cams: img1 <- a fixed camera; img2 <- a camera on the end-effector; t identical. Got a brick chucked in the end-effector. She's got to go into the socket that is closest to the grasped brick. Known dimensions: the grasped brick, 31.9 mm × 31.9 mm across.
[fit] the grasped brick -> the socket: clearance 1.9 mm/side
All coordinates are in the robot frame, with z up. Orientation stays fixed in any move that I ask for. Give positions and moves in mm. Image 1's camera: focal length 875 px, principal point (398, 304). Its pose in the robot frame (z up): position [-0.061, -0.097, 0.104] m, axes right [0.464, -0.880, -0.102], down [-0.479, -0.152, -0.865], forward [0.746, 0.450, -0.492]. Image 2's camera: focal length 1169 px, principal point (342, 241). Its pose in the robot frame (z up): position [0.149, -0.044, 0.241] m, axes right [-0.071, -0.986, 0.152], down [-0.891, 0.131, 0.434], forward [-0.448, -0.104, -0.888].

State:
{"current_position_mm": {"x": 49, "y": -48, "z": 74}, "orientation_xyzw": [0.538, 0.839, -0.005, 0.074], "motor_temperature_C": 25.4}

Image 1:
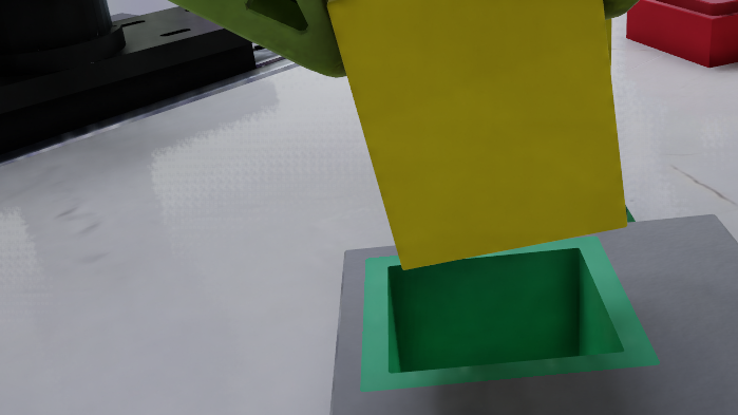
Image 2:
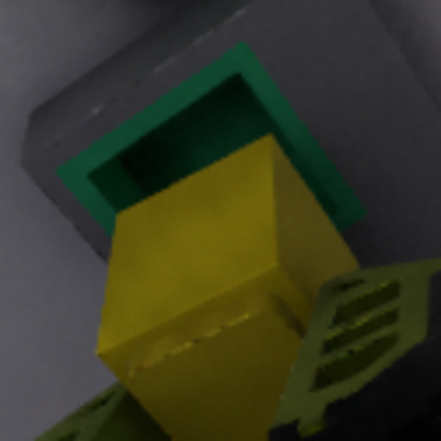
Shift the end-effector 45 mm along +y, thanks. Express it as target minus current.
{"x": 0, "y": 45, "z": 0}

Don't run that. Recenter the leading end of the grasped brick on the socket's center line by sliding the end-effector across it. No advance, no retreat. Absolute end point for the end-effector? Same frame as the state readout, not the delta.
{"x": 50, "y": -45, "z": 74}
